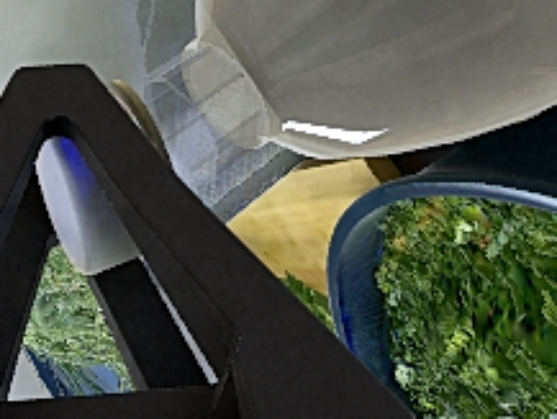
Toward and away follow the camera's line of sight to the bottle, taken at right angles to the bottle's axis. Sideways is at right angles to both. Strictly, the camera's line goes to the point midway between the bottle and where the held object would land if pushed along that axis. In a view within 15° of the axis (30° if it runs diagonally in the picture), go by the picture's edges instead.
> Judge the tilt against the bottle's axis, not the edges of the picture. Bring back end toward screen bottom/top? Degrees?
Toward screen bottom, 14°
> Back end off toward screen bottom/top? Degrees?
Toward screen top, 14°
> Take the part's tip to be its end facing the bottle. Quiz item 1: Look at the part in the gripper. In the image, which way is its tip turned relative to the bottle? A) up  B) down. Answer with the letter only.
B
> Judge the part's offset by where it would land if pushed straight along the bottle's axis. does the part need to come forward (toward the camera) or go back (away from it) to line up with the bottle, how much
back, 12 mm
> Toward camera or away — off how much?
12 mm toward the camera.
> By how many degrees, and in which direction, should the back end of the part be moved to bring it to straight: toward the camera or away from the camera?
5°, toward the camera
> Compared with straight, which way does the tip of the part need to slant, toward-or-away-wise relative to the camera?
Away from the camera
